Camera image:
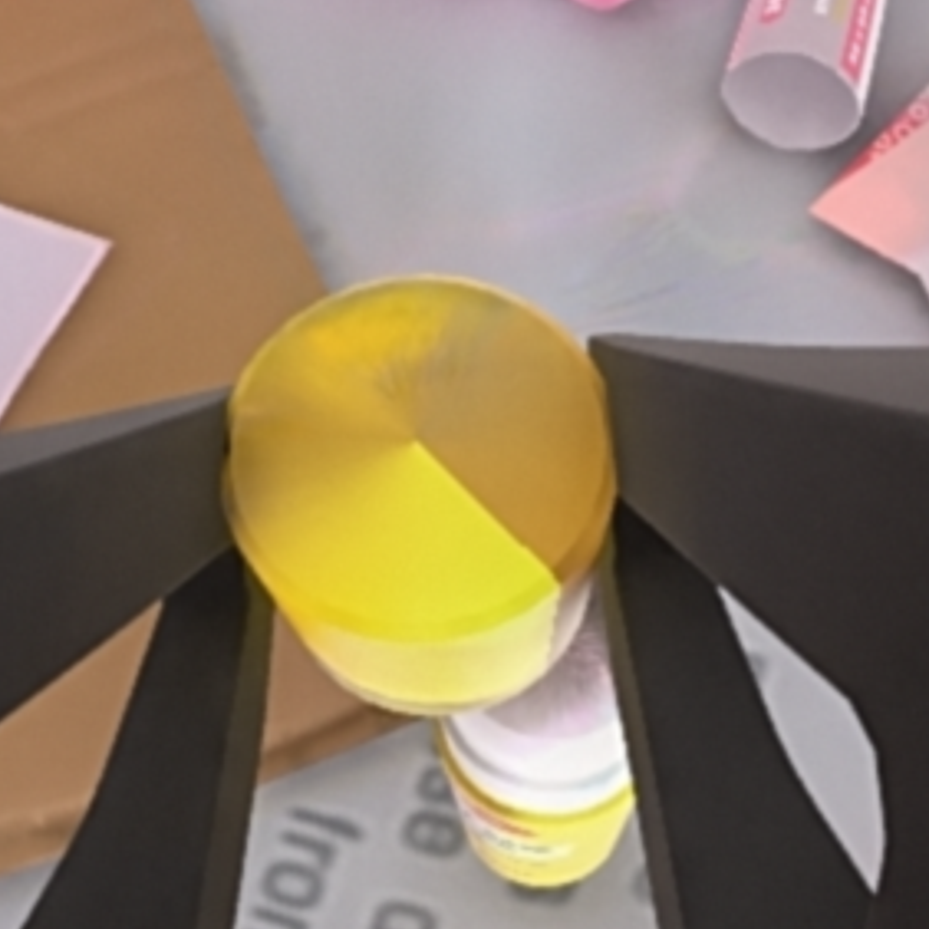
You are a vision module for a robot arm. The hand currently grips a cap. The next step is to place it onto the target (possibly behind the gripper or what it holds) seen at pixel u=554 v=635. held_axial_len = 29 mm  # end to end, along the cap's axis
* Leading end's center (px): (437, 568)
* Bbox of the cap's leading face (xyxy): [285, 431, 588, 714]
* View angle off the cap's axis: 16°
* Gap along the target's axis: 4.0 mm
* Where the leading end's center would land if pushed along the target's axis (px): (440, 584)
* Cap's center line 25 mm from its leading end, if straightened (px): (410, 435)

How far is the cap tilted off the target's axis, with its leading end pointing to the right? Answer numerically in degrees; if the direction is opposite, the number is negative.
-1

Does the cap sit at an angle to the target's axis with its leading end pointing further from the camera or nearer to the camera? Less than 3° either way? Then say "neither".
Further

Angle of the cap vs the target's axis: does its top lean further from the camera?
No

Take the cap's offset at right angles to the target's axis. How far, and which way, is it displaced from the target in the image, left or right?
9.3 mm left

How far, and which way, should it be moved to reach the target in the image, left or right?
9.3 mm right

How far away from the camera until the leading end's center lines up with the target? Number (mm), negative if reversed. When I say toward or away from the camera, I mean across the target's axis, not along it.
-5.8

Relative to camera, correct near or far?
Near
